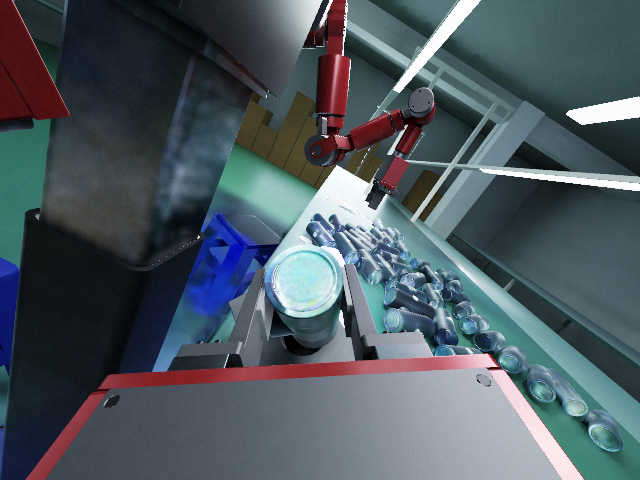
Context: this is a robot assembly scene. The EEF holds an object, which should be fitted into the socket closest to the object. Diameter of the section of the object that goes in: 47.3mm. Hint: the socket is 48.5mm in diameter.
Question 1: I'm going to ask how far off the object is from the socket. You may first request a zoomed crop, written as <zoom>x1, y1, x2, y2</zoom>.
<zoom>240, 240, 390, 390</zoom>
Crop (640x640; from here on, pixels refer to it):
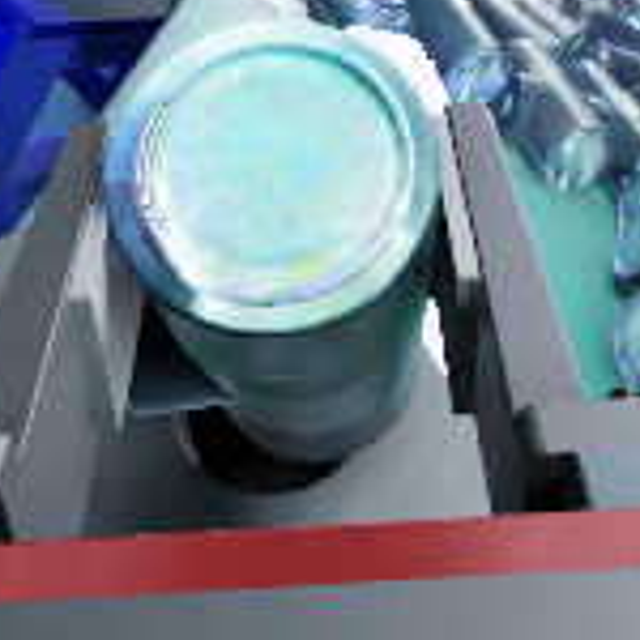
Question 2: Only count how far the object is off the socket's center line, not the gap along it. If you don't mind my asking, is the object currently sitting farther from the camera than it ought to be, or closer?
farther
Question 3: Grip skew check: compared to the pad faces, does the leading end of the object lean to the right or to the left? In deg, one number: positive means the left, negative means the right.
-1
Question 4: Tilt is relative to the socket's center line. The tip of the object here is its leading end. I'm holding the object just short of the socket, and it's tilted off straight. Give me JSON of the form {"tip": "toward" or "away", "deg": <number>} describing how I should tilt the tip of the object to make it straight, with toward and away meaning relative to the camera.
{"tip": "toward", "deg": 3}
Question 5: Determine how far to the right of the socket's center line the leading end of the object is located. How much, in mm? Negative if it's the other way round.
11.1
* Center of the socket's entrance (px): (274, 379)
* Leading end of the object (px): (316, 351)
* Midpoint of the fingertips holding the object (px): (284, 186)
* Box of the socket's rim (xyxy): [168, 277, 379, 494]
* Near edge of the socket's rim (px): (306, 488)
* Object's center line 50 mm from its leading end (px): (301, 287)
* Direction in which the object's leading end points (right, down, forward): [0.04, 0.53, 0.85]
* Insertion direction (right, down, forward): [0.06, 0.58, 0.82]
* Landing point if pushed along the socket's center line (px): (317, 355)
